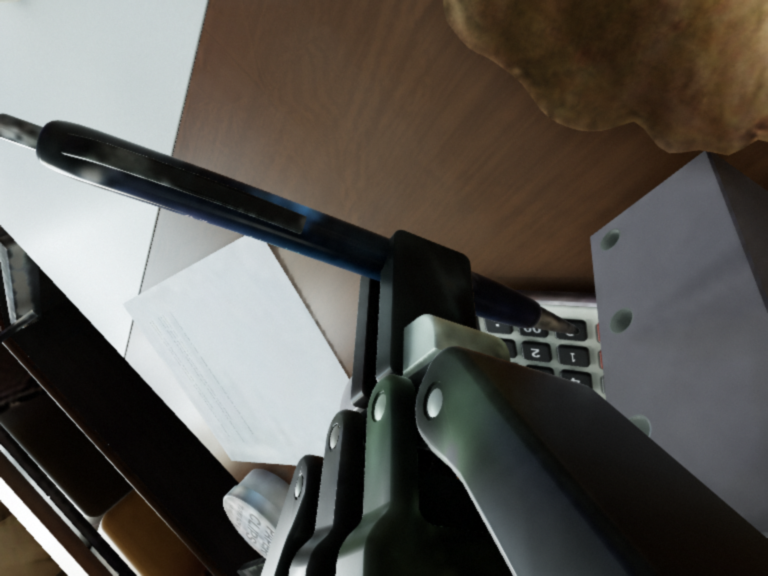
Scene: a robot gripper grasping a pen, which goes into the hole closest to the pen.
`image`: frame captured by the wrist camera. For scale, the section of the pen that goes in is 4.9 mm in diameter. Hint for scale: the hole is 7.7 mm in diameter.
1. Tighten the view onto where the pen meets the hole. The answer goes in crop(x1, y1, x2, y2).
crop(470, 220, 650, 400)
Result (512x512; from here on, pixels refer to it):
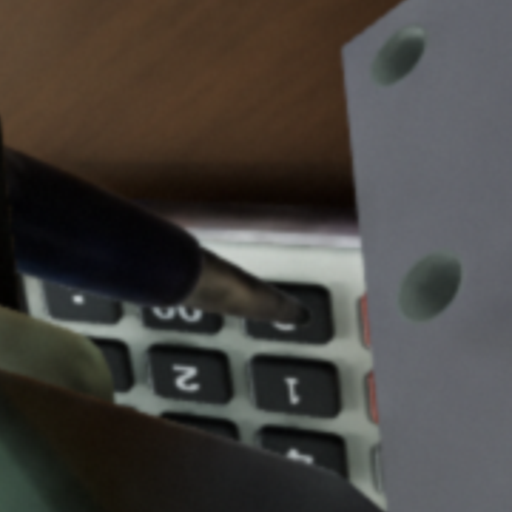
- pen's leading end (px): (308, 318)
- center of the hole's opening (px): (429, 286)
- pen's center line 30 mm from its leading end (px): (71, 232)
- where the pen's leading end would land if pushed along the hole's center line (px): (380, 357)
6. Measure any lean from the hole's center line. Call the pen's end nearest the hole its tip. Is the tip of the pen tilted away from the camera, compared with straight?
Yes
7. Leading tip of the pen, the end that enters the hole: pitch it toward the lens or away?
Toward the lens
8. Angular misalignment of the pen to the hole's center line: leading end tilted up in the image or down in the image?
up
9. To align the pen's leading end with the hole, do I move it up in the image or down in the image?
up
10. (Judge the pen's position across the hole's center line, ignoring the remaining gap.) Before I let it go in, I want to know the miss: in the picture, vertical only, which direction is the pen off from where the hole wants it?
Down
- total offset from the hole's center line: 8.7 mm
